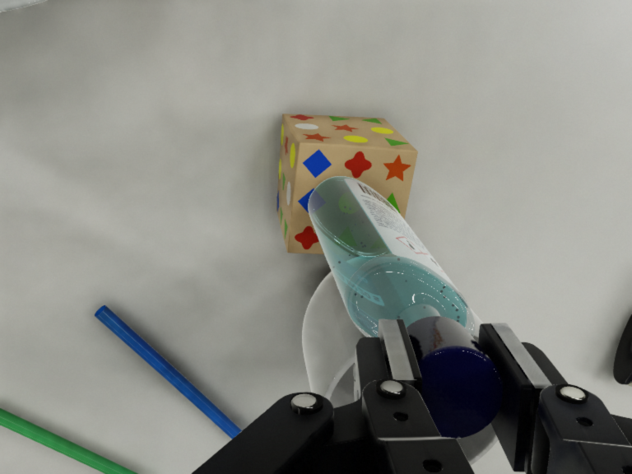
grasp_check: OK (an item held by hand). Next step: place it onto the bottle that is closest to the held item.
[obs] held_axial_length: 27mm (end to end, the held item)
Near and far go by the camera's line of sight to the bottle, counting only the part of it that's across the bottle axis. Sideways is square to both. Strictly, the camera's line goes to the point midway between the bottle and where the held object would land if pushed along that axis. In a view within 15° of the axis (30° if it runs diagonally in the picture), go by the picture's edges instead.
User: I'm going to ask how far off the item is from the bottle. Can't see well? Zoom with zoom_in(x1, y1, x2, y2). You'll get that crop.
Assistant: zoom_in(330, 244, 560, 474)
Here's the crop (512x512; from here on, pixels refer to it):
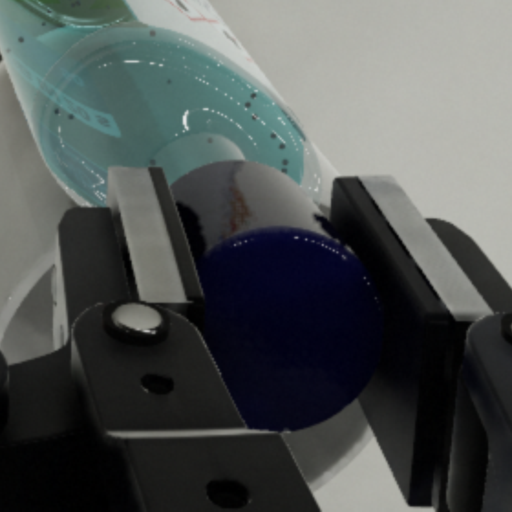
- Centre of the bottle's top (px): x=195, y=179
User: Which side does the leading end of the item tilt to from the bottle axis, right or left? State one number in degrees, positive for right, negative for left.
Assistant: 1
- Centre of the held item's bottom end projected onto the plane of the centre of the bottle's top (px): x=192, y=179
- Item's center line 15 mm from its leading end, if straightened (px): x=275, y=320
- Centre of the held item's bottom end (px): x=232, y=246
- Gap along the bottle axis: 1.61 cm
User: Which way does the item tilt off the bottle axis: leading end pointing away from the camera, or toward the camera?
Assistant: Away
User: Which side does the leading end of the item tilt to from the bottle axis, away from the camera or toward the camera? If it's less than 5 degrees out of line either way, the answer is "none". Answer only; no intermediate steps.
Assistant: Away
